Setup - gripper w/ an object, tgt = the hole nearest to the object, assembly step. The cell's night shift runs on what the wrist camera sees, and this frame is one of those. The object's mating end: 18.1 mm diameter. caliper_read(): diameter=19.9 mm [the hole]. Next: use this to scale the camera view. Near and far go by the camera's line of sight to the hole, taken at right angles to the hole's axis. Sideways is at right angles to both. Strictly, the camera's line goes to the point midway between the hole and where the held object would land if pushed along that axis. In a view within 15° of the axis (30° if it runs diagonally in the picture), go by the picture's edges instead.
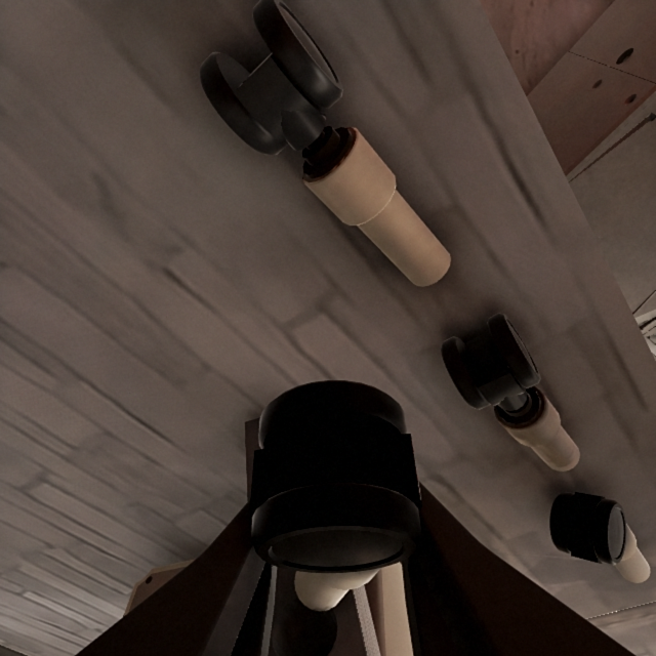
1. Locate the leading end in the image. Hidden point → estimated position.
[319, 582]
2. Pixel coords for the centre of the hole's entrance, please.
[304, 630]
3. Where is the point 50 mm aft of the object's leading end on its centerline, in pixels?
[352, 528]
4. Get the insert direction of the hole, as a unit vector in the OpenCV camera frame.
[0.23, 0.79, 0.56]
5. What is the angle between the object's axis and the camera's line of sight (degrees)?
16 degrees
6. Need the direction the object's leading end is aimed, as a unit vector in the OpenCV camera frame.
[-0.17, 0.64, 0.75]
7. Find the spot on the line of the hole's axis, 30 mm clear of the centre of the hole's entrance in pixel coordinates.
[275, 579]
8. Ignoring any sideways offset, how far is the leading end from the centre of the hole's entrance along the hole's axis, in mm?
4.0 mm
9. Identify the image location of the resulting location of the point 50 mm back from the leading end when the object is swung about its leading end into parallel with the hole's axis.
[272, 483]
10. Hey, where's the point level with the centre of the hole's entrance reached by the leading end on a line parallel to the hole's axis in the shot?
[322, 588]
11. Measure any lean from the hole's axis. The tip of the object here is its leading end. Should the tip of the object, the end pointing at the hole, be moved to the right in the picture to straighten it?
Yes
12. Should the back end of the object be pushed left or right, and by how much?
Left, 12°
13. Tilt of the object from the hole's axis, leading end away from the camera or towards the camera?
Away
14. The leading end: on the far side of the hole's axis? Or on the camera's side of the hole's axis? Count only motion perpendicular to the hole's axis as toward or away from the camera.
Far side
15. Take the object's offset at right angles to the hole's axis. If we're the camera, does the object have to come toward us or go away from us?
toward us
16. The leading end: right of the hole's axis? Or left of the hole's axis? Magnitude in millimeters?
Right, 10.3 mm
